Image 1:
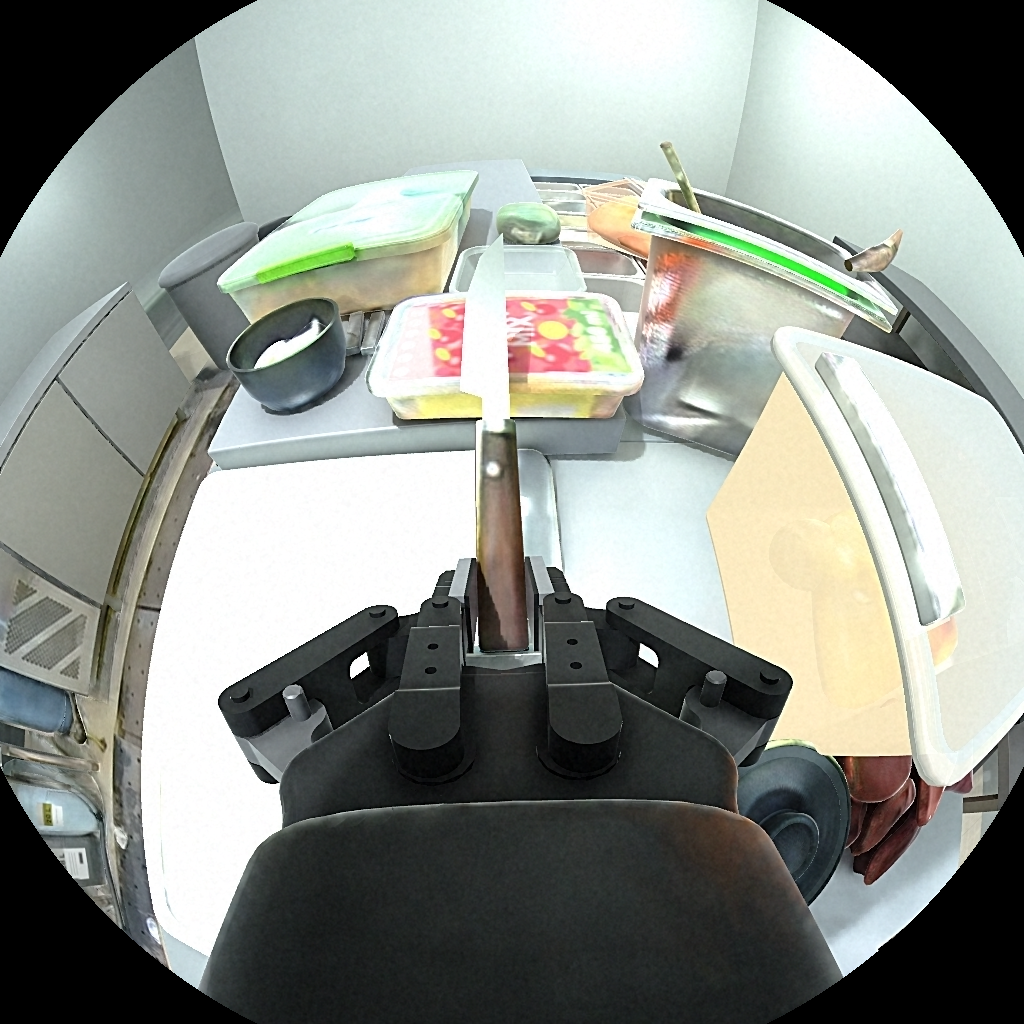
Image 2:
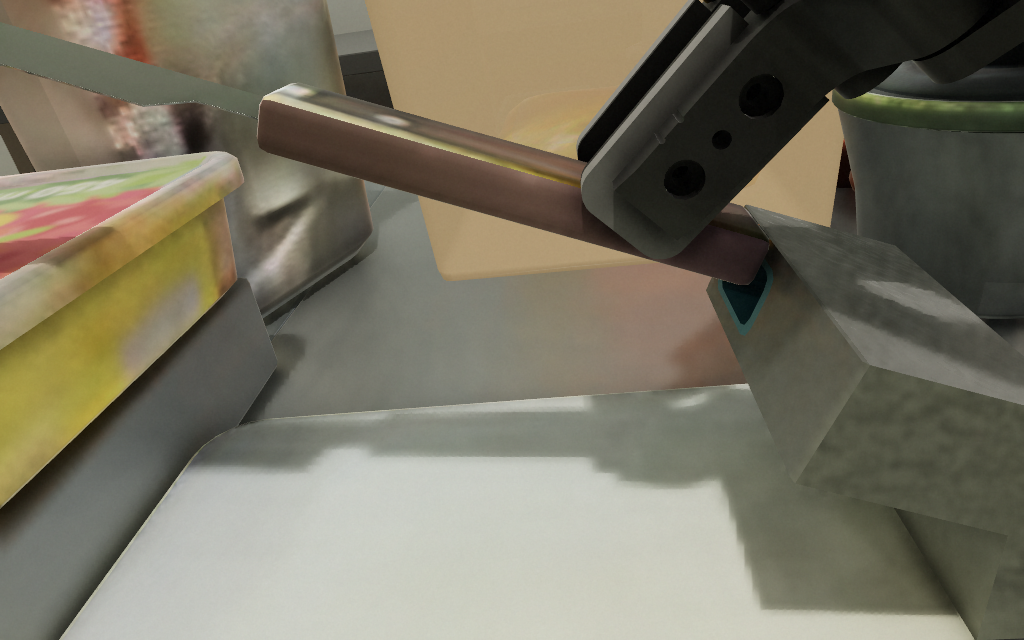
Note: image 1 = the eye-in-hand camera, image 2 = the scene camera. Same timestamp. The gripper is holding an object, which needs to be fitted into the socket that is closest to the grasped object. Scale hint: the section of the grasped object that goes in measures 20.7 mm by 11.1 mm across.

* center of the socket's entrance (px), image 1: [504, 649]
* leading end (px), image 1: [504, 649]
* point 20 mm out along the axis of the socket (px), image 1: [502, 604]
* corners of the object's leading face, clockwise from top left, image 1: [481, 647], [527, 646], [528, 651], [479, 652]
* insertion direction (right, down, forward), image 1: [0.04, 0.99, -0.14]
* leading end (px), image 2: [751, 247]
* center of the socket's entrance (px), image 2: [742, 280]
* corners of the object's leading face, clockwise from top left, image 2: [749, 207], [777, 242], [753, 290], [729, 250]
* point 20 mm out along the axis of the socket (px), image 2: [651, 255]
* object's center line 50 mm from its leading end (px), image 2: [513, 180]
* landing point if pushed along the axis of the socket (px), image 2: [758, 248]
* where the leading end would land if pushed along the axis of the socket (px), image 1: [504, 652]
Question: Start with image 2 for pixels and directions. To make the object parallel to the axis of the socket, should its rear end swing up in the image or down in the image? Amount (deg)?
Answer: 0 deg
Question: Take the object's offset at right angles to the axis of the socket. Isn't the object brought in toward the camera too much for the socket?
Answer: Yes
